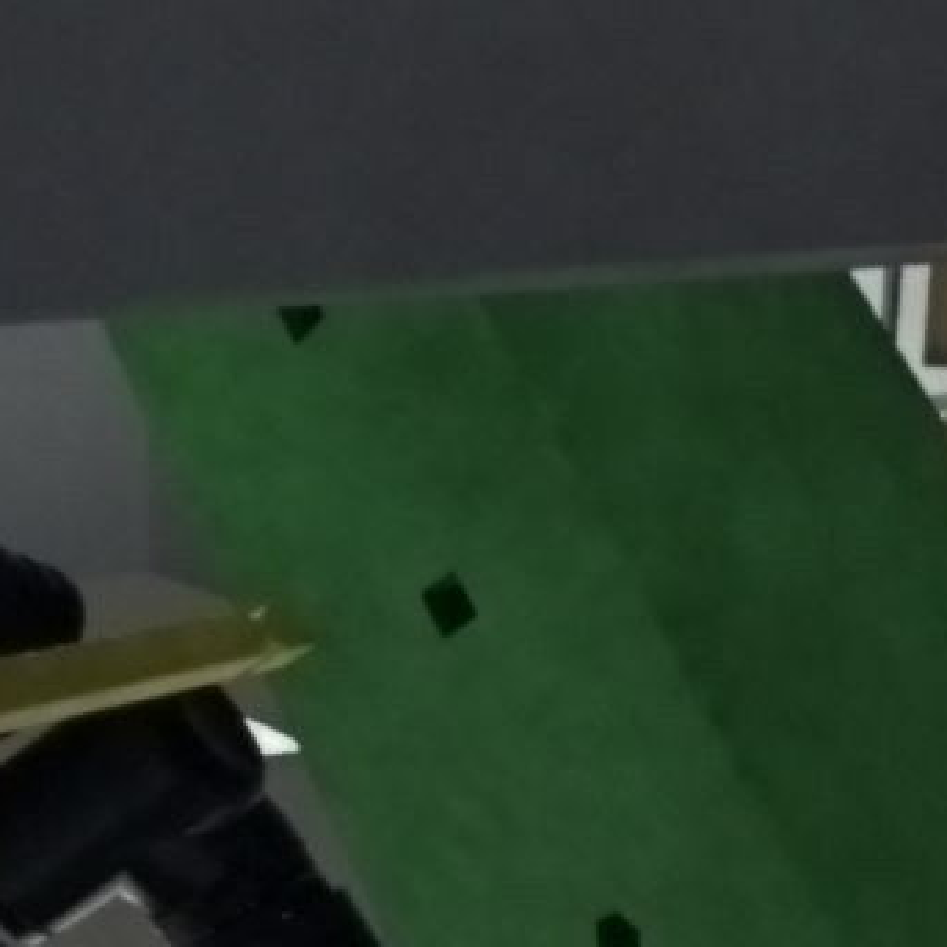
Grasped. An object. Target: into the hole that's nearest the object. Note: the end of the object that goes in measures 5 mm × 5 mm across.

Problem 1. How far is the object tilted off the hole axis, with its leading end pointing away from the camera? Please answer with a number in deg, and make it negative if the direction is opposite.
13
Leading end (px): (287, 634)
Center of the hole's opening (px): (448, 604)
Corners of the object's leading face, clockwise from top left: (258, 624), (293, 600), (317, 644), (281, 667)
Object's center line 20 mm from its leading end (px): (163, 660)
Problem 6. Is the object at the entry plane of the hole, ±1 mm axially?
No
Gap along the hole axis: 22.3 mm
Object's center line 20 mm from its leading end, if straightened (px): (128, 665)
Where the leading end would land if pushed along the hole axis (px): (446, 603)
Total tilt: 13°
